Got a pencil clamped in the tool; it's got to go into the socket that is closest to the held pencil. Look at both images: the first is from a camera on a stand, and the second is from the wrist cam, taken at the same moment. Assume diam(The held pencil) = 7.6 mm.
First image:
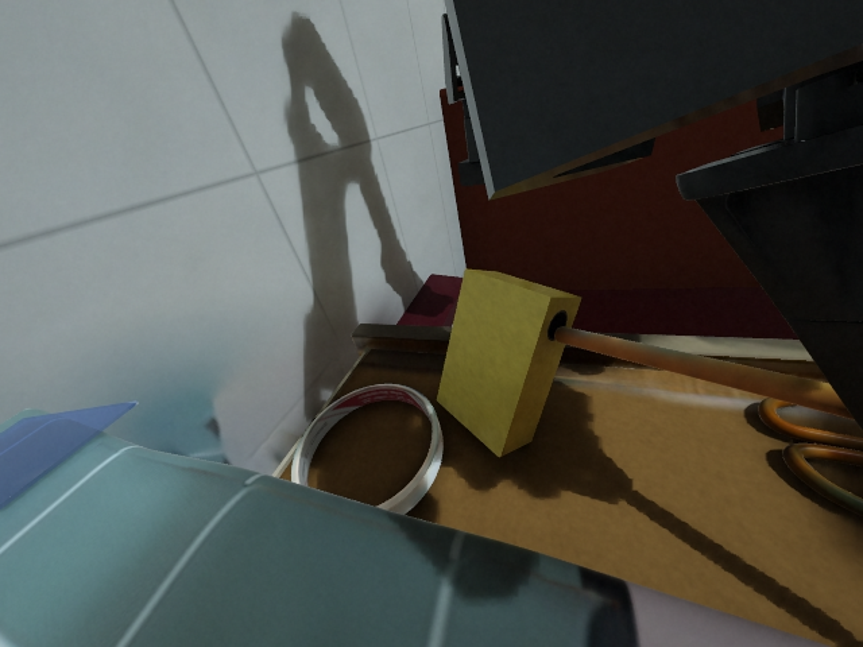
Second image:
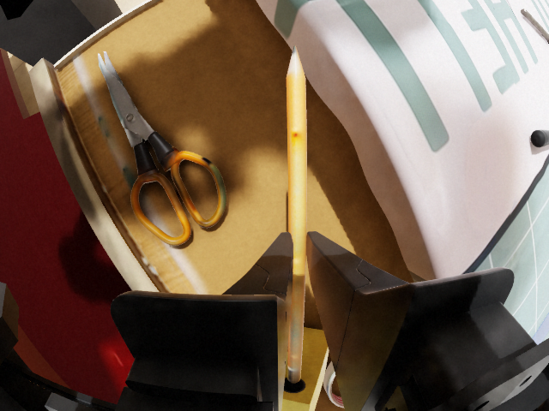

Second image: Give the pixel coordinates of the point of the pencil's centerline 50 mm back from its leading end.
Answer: (296,313)
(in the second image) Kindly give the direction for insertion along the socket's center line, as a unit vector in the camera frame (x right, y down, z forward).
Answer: [-0.05, 1.00, 0.07]
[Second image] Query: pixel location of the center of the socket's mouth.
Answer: (292,384)
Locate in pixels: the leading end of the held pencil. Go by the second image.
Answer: (293,379)
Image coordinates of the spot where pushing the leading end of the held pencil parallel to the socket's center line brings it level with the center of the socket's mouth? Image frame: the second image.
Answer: (293,380)
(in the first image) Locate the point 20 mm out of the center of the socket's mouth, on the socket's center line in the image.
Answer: (601,343)
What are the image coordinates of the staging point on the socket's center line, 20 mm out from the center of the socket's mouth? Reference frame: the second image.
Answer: (295,358)
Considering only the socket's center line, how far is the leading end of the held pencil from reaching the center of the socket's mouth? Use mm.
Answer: 1.0 mm
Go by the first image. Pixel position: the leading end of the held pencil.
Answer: (557,333)
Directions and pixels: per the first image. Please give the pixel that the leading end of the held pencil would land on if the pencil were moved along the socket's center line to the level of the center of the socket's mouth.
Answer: (555,332)
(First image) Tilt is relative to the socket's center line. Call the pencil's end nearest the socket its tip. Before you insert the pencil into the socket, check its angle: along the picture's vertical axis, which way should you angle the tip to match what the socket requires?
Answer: Up
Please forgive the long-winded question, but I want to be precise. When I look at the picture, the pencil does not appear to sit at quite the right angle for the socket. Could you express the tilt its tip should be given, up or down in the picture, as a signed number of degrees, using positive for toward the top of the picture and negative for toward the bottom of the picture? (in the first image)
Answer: +9°
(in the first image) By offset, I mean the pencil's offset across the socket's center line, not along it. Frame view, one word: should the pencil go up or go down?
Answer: up
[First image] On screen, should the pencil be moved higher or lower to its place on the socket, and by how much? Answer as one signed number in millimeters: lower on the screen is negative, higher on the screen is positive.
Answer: +3.3 mm
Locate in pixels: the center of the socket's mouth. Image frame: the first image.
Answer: (557,325)
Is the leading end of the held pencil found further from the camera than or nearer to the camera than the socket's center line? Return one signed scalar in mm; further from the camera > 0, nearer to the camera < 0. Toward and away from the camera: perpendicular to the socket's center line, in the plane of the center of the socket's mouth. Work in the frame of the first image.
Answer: 1.2
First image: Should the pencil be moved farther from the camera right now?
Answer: No
